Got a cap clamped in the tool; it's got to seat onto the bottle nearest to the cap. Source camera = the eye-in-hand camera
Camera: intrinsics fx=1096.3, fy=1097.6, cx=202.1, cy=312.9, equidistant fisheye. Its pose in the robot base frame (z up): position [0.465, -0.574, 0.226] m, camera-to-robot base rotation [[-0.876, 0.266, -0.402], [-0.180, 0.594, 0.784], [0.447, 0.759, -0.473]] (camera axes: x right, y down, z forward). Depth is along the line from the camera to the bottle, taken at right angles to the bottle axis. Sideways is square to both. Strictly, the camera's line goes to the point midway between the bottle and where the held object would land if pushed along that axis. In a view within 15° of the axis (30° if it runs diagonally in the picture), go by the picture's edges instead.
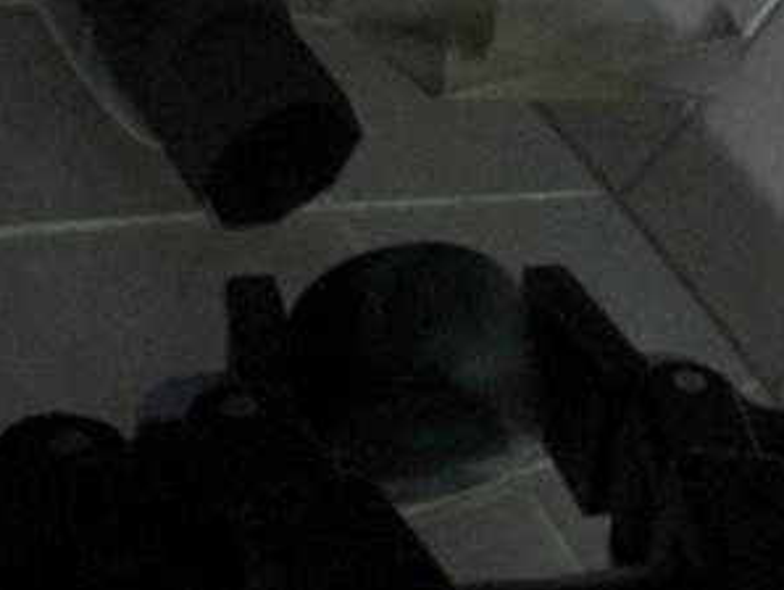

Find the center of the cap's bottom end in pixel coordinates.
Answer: (402, 312)
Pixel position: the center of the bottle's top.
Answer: (282, 165)
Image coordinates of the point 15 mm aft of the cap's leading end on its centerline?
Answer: (418, 398)
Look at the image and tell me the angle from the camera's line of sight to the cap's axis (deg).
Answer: 56
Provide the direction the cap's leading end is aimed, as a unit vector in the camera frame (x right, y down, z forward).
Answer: [-0.05, -0.81, 0.58]
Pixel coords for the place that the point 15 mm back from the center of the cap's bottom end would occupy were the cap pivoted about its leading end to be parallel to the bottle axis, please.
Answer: (456, 391)
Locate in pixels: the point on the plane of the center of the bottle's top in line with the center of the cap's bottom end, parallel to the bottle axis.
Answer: (295, 159)
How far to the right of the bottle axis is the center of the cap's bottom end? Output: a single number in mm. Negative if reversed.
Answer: 2.2
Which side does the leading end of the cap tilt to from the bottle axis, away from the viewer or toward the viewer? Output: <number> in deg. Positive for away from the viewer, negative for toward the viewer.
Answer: 14
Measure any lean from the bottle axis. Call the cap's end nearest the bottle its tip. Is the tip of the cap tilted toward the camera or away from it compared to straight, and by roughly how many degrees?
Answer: Away from the camera, 14°
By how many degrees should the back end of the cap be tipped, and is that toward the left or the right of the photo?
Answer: 20°, toward the right.
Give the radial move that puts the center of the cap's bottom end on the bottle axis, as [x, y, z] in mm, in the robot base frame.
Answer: [2.2, 0.8, 0.0]
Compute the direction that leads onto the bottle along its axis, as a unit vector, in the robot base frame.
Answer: [0.00, 0.00, -1.00]
